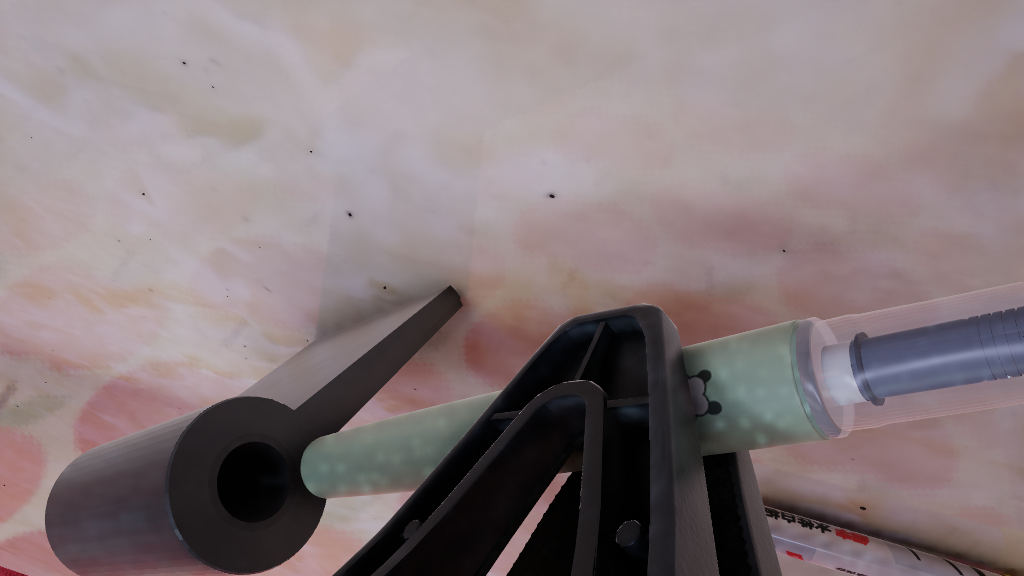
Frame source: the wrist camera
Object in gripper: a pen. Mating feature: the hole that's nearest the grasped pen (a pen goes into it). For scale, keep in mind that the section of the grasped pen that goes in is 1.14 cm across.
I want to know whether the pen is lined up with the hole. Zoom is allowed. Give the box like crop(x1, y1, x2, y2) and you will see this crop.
crop(150, 256, 470, 576)
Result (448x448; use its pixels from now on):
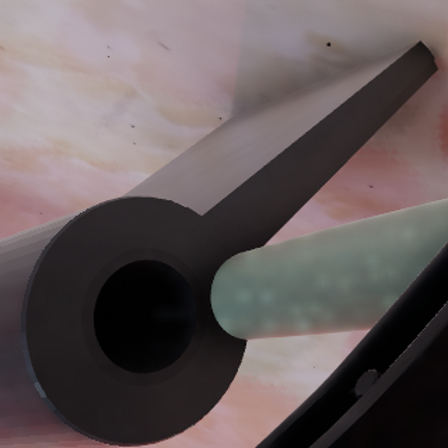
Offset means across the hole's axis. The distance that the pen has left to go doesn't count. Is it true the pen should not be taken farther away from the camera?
Yes
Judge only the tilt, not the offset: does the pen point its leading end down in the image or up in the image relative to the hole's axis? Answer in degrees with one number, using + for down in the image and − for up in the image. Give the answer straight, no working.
-1
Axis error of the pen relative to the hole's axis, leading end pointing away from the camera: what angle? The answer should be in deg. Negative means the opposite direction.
-3
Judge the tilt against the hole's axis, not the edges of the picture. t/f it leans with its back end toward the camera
false
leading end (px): [240, 297]
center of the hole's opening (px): [147, 315]
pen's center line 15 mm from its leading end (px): [324, 281]
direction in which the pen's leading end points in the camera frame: [-0.76, 0.26, 0.60]
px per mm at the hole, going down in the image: 9.2
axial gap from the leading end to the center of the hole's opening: 4.0 mm
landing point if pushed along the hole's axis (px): [221, 300]
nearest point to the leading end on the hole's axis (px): [165, 311]
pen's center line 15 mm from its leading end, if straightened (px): [319, 280]
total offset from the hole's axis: 9.5 mm
